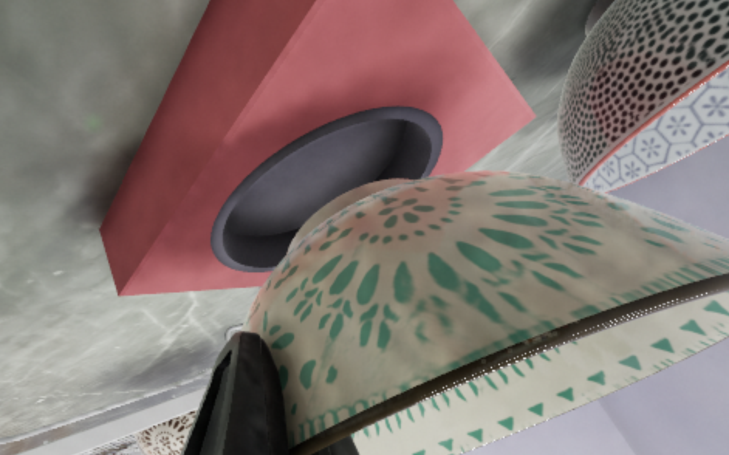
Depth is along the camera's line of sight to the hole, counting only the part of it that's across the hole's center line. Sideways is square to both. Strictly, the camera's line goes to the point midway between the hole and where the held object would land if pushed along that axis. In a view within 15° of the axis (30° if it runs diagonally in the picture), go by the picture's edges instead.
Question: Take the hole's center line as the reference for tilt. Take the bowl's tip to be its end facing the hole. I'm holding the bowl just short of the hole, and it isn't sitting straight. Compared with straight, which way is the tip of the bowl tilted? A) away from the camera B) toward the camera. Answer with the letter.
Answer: A
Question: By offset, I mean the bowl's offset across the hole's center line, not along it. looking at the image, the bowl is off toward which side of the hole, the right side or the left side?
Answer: the right side
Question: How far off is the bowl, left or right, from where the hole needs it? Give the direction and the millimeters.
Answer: 4.7 mm right
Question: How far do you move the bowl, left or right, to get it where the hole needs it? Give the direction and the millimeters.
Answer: 4.7 mm left
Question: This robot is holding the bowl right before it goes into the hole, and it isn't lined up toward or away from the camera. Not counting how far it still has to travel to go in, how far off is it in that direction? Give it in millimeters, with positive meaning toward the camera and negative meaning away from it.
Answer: +7.3 mm
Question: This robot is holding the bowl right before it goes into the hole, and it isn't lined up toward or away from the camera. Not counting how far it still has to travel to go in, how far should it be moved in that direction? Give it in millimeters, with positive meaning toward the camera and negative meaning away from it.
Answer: -7.3 mm
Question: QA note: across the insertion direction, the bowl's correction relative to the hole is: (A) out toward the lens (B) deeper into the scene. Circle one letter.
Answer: B
